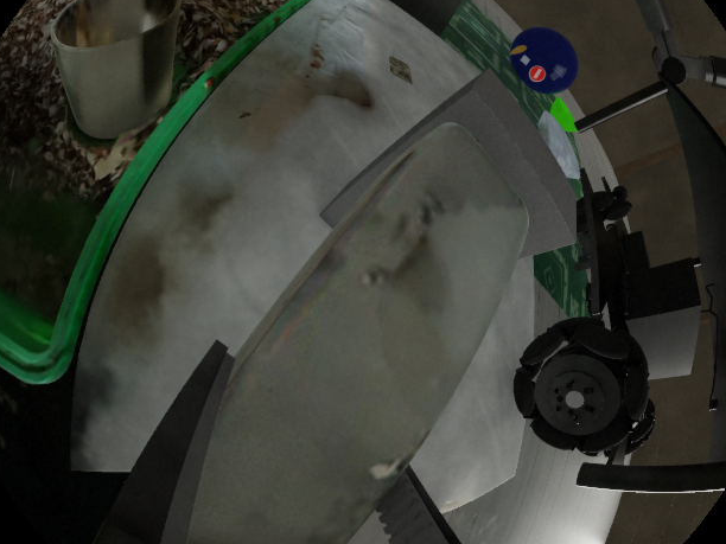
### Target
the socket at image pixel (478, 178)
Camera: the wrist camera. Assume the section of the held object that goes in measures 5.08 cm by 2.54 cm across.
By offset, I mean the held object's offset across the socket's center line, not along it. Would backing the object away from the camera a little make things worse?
No
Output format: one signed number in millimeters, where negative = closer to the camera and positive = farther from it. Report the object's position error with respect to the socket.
-25
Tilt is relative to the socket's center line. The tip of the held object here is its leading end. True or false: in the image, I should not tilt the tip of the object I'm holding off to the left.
False
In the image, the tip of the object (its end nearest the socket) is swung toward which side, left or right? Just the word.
right
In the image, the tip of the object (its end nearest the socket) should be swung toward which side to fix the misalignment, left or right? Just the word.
left
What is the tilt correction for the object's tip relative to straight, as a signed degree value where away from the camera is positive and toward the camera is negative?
+9°
